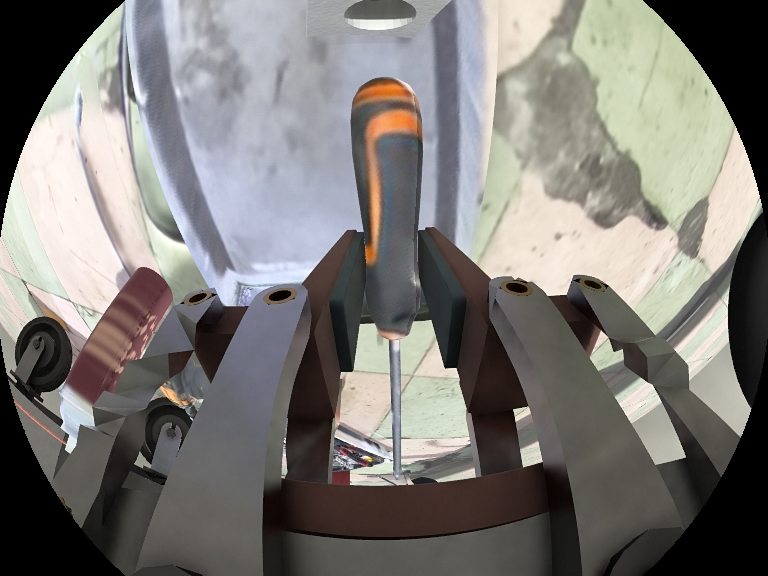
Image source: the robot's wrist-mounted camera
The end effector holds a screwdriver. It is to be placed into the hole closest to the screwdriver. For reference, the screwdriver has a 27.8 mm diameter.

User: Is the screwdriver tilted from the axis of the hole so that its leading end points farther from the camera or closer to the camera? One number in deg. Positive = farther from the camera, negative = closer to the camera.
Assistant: 8
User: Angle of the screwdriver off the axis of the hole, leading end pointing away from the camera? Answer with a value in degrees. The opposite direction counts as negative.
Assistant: 8
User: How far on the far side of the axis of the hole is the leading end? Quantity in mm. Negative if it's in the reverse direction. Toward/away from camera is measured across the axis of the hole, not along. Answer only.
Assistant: 0.6
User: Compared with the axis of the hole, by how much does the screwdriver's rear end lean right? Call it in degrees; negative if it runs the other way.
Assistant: -1
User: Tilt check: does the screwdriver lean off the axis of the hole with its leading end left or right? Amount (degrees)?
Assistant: Right, 1°
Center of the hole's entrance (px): [380, 15]
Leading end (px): [384, 81]
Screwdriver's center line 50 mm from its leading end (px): [389, 198]
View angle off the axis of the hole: 58°
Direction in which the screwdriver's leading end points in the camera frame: [-0.04, -0.95, -0.32]
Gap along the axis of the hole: 34.1 mm
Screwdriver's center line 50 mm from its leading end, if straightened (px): [390, 197]
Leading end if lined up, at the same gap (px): [384, 81]
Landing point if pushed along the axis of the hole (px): [379, 15]
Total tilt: 8°
